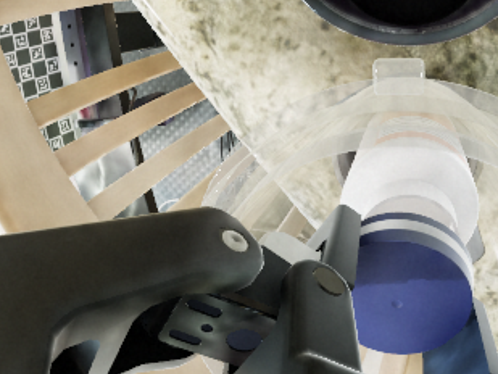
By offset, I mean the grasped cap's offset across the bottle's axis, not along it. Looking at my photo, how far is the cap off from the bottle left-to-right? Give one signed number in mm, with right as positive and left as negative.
-1.7 mm

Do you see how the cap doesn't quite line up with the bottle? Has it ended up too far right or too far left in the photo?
It's ended up too far left.

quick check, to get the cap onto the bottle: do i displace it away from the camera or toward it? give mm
toward the camera, 1.5 mm

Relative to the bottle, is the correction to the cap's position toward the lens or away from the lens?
Toward the lens

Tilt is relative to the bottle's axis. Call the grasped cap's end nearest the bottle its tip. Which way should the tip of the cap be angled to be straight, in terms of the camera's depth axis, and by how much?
Away from the camera, 2.3°

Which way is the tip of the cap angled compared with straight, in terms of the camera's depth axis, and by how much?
Toward the camera, 2.3°

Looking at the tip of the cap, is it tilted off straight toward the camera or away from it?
Toward

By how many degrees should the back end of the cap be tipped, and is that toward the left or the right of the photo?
2.4°, toward the right.
